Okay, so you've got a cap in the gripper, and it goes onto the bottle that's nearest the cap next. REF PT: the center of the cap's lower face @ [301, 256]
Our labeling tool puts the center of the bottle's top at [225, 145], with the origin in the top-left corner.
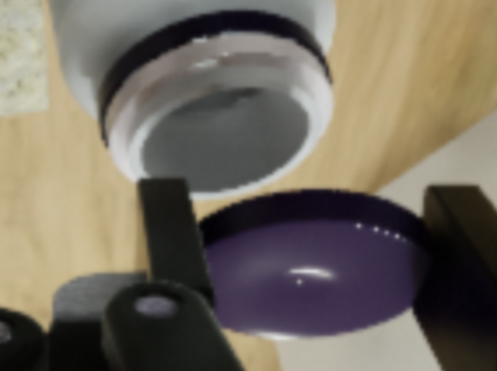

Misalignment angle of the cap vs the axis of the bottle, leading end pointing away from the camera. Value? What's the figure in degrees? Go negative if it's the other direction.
0
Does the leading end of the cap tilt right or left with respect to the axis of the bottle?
right
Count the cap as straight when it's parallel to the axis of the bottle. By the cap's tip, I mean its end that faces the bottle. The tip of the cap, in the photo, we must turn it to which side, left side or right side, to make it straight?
left
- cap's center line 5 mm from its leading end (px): [304, 285]
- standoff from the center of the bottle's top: 23 mm
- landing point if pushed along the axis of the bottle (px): [263, 136]
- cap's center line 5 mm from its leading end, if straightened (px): [309, 284]
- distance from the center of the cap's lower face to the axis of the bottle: 6 mm
